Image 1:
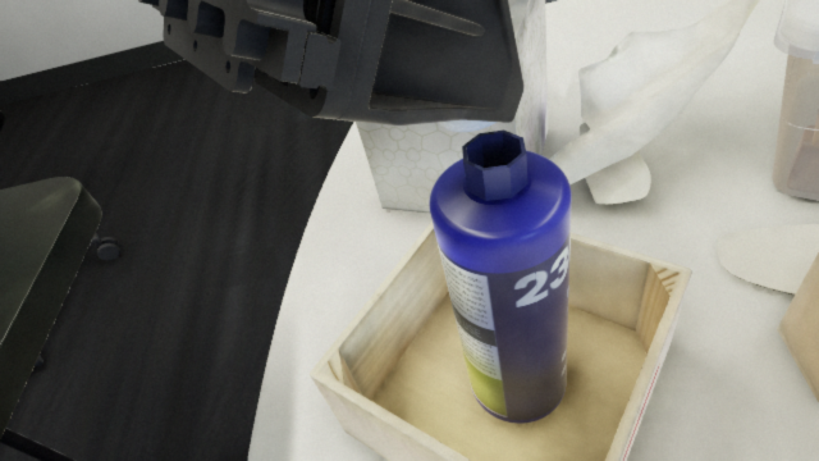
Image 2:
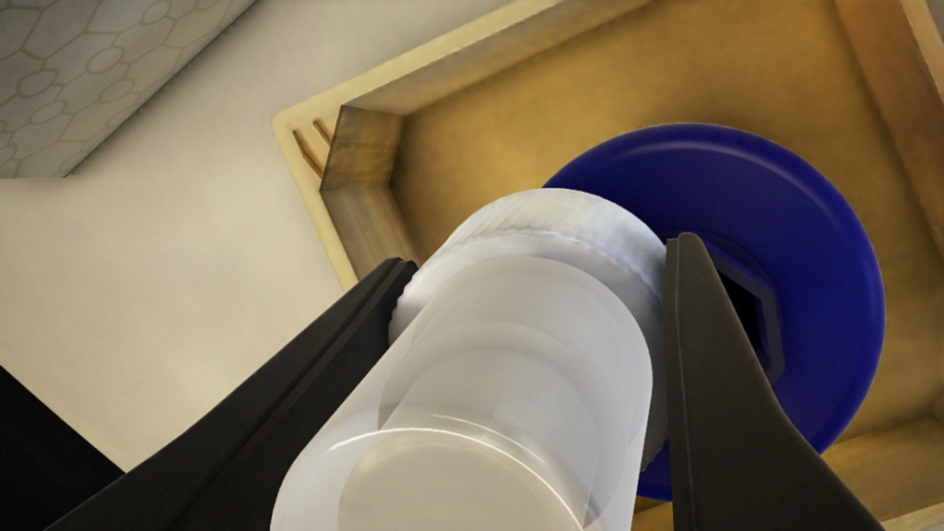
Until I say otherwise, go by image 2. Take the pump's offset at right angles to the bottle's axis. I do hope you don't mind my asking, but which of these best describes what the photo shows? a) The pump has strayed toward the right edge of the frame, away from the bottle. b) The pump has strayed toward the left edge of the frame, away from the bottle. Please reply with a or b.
b

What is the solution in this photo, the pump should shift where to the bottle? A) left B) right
B

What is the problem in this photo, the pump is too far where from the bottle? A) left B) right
A

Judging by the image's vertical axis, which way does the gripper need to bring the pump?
Down

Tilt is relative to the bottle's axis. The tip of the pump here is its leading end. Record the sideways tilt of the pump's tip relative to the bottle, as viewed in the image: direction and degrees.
Right, 2.1°

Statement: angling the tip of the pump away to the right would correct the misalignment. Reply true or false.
false

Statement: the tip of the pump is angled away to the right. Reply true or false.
true

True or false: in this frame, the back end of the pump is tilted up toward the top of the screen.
False
